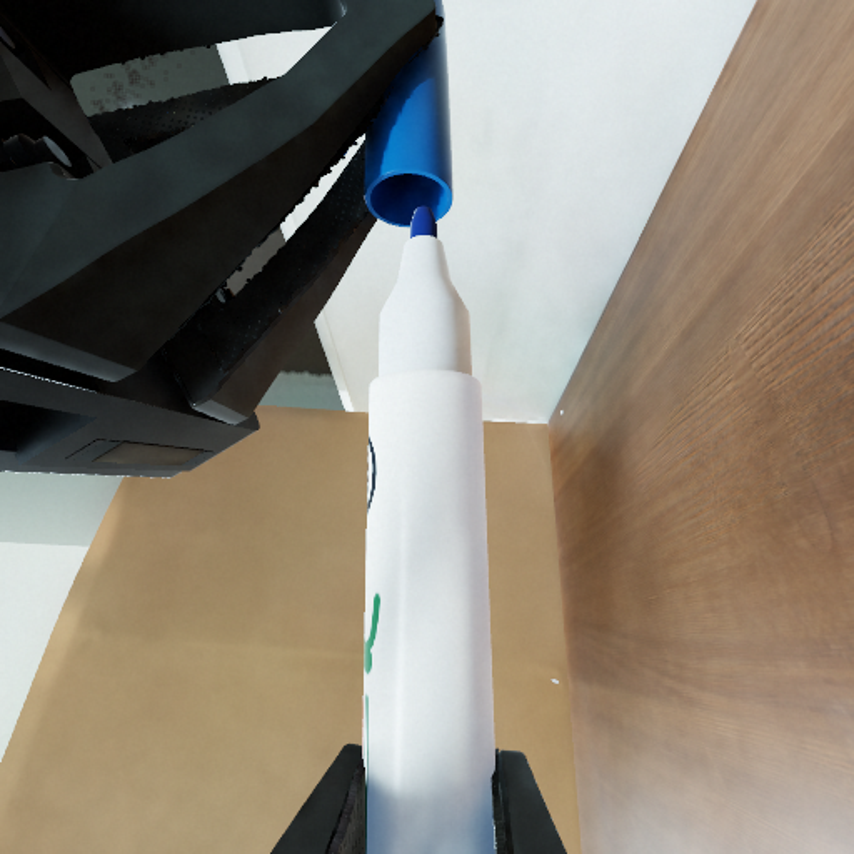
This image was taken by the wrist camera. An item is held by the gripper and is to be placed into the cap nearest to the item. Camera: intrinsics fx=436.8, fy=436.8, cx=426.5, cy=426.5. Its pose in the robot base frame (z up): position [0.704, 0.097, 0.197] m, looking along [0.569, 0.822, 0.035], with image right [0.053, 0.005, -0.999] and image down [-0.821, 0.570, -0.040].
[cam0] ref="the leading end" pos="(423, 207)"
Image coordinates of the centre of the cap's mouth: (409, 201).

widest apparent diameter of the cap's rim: 77 px
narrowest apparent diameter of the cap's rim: 51 px
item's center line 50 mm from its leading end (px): (426, 553)
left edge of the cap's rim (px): (370, 201)
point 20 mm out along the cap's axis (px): (410, 310)
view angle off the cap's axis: 54°
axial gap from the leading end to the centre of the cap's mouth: 8.0 mm
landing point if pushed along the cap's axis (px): (422, 159)
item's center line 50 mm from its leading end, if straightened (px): (429, 552)

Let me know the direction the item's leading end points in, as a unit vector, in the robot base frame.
[0.91, -0.42, 0.06]

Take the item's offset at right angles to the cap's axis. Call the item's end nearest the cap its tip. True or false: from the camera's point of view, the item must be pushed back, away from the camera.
True

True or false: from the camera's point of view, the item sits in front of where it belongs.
True

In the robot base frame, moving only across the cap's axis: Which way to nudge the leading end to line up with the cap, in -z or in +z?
+z

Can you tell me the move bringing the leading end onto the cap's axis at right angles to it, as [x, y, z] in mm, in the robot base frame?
[4.0, 8.6, 2.7]

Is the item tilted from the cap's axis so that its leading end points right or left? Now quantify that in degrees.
0°

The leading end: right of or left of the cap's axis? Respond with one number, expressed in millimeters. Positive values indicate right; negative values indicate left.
2.3

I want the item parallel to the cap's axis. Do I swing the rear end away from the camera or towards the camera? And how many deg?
away, 1°

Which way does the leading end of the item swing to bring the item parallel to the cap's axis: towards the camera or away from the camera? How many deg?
towards, 1°

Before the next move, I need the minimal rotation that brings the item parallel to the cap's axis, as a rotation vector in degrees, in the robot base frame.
[0, 0, -1]
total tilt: 1°
